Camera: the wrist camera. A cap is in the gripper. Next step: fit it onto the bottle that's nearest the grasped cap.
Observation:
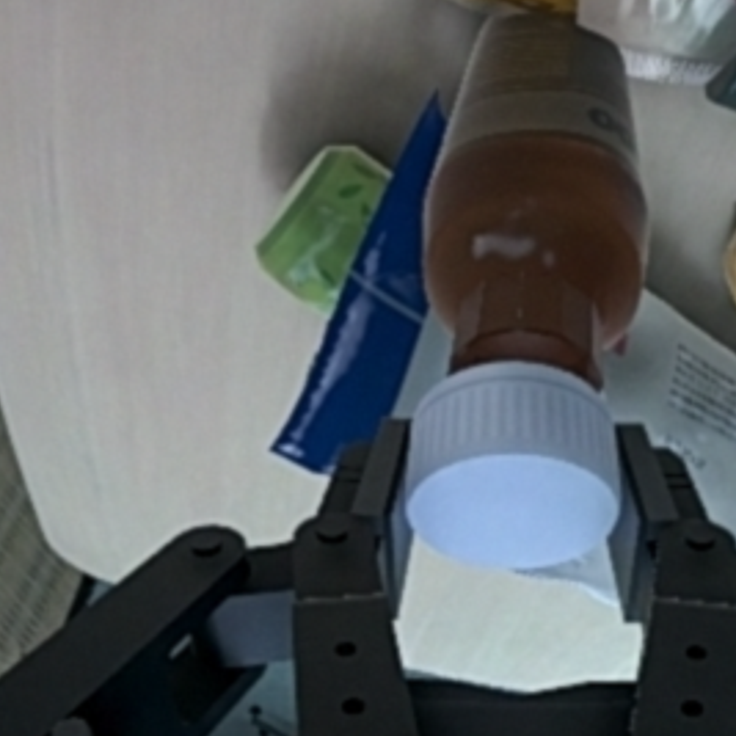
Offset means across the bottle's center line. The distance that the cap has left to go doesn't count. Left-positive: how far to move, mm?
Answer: -1.5 mm
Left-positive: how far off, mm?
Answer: 1.5 mm
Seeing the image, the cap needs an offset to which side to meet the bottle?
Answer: The right
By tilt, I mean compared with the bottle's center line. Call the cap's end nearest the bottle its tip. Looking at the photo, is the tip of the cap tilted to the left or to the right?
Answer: To the left.
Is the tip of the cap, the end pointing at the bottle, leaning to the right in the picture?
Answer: No
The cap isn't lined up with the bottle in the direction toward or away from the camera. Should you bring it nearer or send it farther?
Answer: Farther
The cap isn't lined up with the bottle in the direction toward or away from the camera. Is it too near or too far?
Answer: Too near
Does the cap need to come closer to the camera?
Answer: No.
